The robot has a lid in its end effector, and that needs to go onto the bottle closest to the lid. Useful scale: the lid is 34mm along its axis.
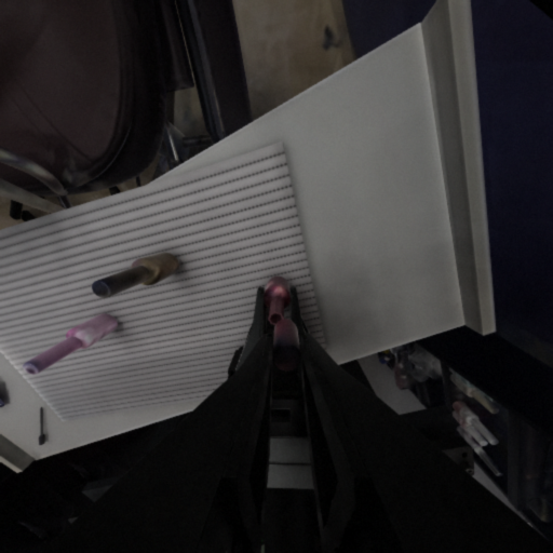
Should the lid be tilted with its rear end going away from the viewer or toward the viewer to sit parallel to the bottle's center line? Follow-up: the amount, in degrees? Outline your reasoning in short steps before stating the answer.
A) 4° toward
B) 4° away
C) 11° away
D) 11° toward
If it were straight, the lid would be seen about 35° from end-on
It's seen about 24° from end-on
Its rear end leans 35 - 24 = 11° toward the viewer, so its leading end points away from the viewer
Answer: C
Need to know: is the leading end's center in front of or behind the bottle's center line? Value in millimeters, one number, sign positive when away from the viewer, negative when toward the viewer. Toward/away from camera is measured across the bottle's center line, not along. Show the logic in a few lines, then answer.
Leading end at (285, 329), bottle at (276, 318)
Gap along the axis ≈ 15.4 mm
Pushed straight on, it lands at (285, 317)
Its miss has a component of 1.2 px toward the viewer
Scale that way ≈ 1.12 px/mm
Offset = 1.2 / 1.12 = 1.1 mm
Answer: -1.1
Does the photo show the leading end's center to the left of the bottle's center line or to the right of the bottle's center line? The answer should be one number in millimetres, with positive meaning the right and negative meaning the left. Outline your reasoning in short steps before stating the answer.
Leading end at (285, 329), bottle at (276, 318)
Gap along the axis ≈ 15.4 mm
Pushed straight on, it lands at (285, 317)
Its miss has a component of 9.2 px to the right
Scale that way ≈ 1.28 px/mm
Offset = 9.2 / 1.28 = 7.2 mm
Answer: 7.2
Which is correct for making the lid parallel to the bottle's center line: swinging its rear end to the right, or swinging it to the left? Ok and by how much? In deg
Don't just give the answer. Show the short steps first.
Leading end at (285, 329)
30 mm back along its center line: (286, 354)
If it were straight, that would be at (286, 364)
The difference has a component of 0.1 px to the left
At about 1.91 px/mm, that's 0.1 / 1.91 = 0.1 mm
Its rear end leans asin(0.1 / 30) = 0° that way
Answer: 0°
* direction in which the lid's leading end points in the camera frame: [0.03, -0.12, 0.99]
